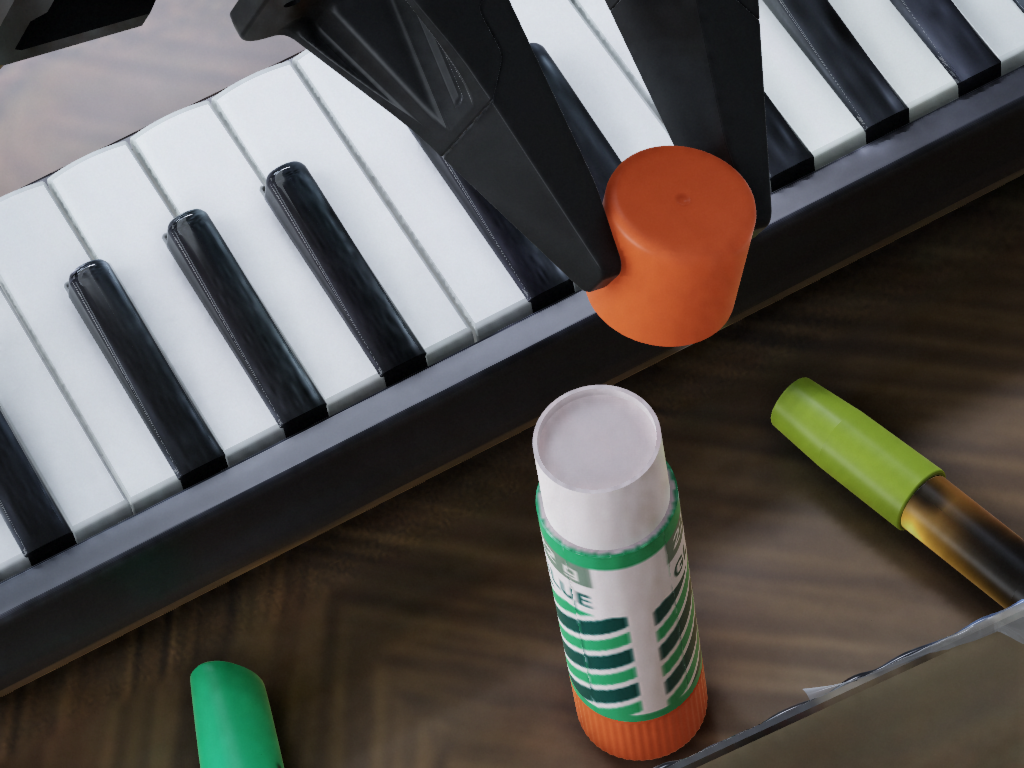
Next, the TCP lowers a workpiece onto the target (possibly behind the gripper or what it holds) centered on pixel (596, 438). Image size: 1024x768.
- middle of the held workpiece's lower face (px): (659, 288)
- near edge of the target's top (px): (604, 493)
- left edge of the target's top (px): (532, 448)
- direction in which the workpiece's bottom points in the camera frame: [-0.14, 0.62, 0.77]
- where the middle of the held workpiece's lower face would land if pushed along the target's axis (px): (676, 408)
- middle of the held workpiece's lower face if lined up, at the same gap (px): (576, 320)

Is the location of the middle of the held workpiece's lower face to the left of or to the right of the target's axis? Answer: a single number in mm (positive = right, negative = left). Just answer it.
+14.8

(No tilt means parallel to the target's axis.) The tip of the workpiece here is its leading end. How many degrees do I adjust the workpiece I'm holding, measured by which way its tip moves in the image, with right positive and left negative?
15°

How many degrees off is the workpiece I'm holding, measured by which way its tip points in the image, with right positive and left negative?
-15°

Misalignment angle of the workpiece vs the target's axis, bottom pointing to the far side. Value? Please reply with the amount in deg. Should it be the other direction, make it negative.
-4

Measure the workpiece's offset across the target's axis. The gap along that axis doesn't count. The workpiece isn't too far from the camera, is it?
Yes, it is.

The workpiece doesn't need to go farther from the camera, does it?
No, it doesn't.
